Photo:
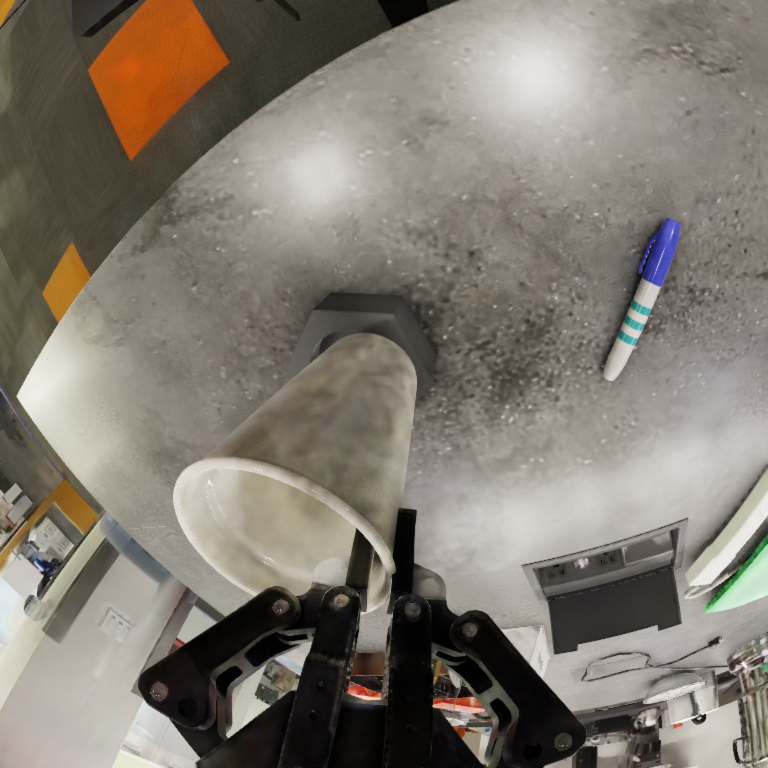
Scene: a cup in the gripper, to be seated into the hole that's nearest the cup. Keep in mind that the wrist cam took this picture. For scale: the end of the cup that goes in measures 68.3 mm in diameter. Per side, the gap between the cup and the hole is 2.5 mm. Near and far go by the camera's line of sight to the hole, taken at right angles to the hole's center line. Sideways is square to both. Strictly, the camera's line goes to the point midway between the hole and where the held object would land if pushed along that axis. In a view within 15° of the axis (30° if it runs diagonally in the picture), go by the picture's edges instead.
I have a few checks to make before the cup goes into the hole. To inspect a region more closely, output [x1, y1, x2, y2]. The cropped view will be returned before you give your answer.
[190, 250, 620, 680]
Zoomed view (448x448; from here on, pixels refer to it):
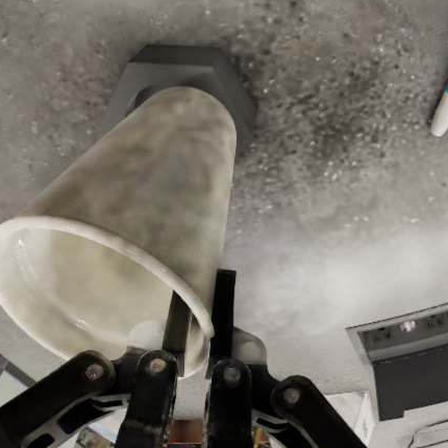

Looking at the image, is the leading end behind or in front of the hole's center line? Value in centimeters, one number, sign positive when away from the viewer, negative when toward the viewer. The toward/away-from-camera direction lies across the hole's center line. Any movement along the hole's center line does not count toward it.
-2.06

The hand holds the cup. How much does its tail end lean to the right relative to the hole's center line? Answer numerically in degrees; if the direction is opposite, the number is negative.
-2

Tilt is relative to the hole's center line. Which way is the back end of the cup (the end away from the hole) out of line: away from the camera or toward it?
Toward it

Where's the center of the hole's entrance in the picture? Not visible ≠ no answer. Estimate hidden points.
(172, 129)

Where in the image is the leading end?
(186, 133)

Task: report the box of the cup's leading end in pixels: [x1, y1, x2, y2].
[138, 85, 236, 175]

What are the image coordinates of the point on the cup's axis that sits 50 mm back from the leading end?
(163, 175)

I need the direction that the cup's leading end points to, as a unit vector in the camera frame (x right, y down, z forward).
[0.21, -0.46, 0.86]

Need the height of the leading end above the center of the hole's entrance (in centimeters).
2.68 cm

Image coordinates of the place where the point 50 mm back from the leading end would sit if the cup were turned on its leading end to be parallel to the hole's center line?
(164, 180)

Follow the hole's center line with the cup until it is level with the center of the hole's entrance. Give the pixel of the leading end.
(195, 113)
